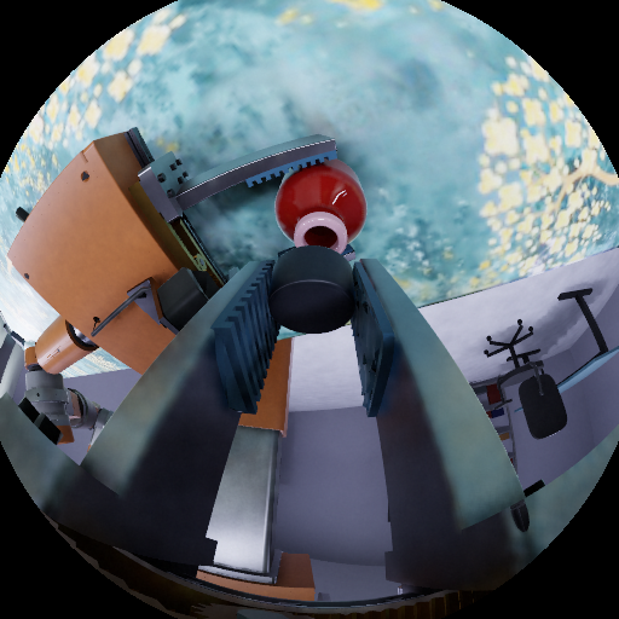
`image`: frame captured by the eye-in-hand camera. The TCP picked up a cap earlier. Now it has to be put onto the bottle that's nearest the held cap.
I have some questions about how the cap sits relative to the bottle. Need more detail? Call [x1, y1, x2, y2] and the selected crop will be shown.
[220, 170, 400, 350]
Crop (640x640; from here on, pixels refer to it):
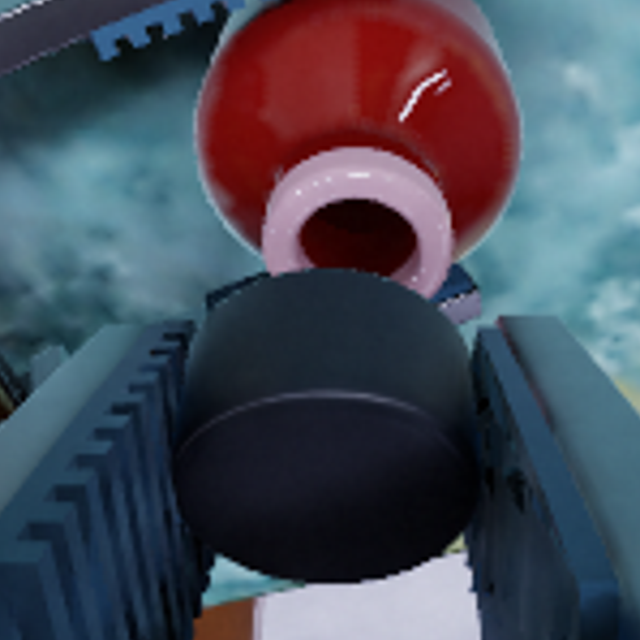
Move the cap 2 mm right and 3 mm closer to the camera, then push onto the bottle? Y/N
No. That move goes the wrong way. Move the cap 2 mm right and 3 mm farther from the camera. Then push it straight on.
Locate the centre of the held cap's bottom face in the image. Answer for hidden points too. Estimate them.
[329, 382]
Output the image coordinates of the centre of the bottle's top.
[356, 255]
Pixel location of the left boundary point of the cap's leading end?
[187, 379]
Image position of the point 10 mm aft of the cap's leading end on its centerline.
[325, 467]
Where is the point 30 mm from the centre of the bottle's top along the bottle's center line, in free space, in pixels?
[352, 460]
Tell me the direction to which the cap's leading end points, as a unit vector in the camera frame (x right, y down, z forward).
[0.04, -0.78, 0.62]
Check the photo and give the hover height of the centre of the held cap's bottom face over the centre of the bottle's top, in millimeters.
24 mm
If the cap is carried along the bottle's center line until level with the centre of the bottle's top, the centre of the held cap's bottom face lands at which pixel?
[336, 233]
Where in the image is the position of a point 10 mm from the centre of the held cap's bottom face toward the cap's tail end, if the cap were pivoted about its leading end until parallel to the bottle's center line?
[325, 469]
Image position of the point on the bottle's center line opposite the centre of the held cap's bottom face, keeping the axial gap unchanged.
[353, 406]
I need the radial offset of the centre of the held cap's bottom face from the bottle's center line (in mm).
4 mm
